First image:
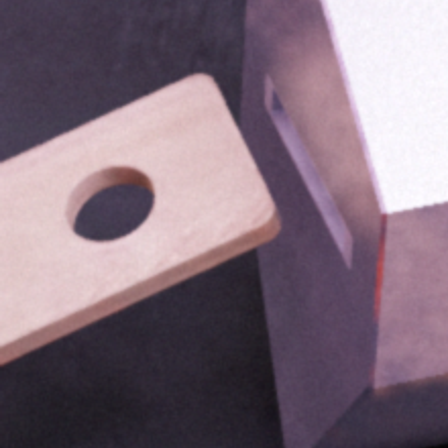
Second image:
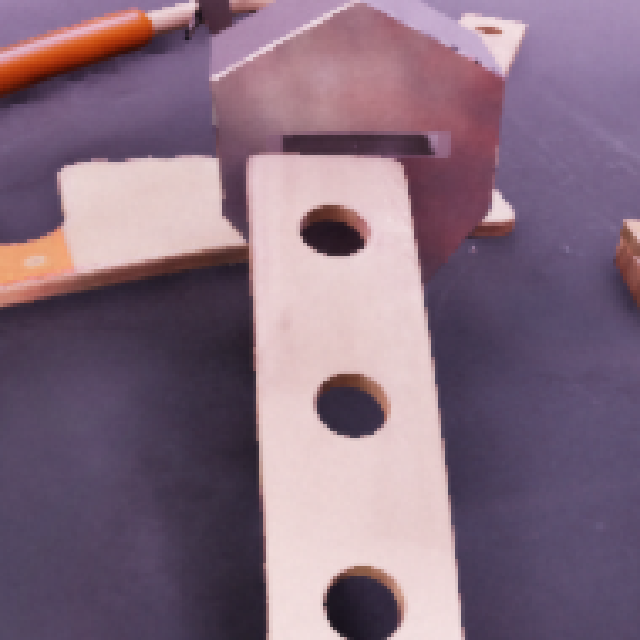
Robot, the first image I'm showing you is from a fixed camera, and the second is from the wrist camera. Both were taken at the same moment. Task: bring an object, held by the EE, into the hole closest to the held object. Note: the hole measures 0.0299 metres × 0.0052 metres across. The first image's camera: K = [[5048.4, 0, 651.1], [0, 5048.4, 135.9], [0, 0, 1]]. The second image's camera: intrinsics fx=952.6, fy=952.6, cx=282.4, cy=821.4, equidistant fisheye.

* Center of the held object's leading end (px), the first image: (248, 149)
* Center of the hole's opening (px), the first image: (307, 170)
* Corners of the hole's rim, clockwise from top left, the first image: (272, 86), (345, 227), (343, 255), (271, 115)
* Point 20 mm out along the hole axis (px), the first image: (167, 197)
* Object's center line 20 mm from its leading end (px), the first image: (114, 211)
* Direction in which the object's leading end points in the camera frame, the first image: [0.90, -0.42, 0.10]
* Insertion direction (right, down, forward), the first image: [0.92, -0.18, 0.34]
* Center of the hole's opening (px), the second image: (359, 144)
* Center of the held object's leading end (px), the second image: (324, 162)
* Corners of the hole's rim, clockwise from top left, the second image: (281, 135), (437, 133), (435, 155), (282, 158)
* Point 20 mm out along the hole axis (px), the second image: (371, 188)
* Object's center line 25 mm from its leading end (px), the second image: (334, 257)
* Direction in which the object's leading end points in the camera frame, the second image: [-0.05, -1.00, 0.08]
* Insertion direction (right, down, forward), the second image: [-0.04, -0.91, 0.41]
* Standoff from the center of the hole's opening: 6.0 mm
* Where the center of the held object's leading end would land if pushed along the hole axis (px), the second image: (321, 149)
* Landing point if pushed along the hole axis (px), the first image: (289, 141)
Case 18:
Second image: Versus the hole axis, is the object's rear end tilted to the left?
Yes
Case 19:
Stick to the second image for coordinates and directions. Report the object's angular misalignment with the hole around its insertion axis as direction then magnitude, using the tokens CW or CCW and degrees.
CW 5
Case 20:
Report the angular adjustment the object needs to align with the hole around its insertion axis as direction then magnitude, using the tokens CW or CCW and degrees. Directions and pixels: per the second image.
CCW 5
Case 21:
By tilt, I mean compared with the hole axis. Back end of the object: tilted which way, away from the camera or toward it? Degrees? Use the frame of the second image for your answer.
Away from the camera, 19°
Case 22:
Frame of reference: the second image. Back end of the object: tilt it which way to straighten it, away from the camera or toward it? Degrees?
Toward the camera, 19°
